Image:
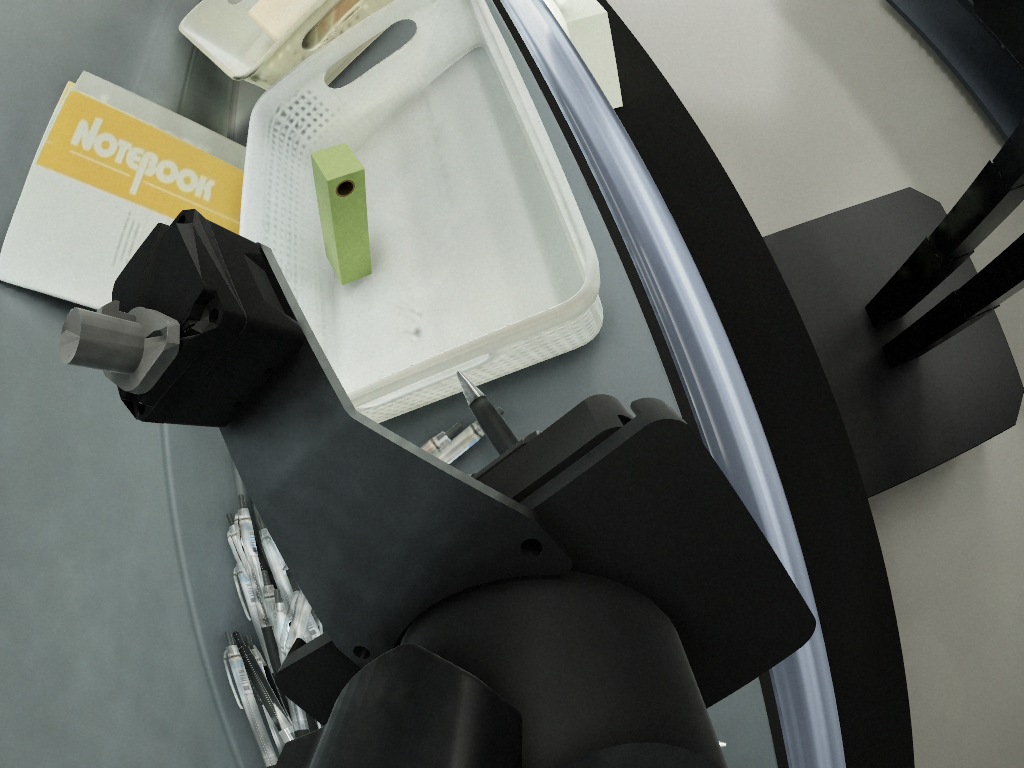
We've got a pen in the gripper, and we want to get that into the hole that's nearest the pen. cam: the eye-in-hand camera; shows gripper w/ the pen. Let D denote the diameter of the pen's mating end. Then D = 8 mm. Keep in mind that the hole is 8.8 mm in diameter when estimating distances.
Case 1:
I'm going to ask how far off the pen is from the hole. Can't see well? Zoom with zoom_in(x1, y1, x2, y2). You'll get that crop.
zoom_in(240, 140, 590, 490)
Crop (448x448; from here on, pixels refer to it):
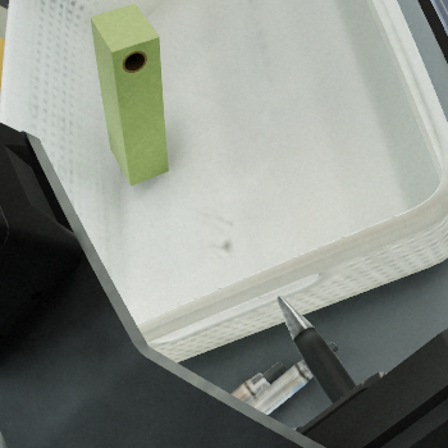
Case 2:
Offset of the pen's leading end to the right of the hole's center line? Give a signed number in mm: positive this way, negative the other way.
-3
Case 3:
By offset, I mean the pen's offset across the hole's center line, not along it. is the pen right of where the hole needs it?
no
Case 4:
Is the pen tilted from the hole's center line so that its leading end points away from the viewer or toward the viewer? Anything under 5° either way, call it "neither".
neither
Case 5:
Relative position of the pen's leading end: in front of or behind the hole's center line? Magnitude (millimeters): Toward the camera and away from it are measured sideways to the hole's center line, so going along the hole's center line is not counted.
Behind, 2 mm
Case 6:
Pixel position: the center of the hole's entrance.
(134, 62)
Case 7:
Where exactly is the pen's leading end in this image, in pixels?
(279, 297)
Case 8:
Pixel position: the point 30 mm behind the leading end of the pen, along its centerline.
(331, 374)
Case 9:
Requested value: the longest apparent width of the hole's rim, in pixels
22 px
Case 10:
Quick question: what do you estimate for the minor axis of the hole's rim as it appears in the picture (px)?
16 px
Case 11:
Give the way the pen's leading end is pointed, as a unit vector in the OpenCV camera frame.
[-0.55, -0.77, 0.33]
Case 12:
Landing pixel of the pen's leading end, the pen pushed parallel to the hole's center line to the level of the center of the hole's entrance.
(130, 68)
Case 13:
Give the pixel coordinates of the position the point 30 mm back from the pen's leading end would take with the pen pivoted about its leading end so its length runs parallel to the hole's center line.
(330, 374)
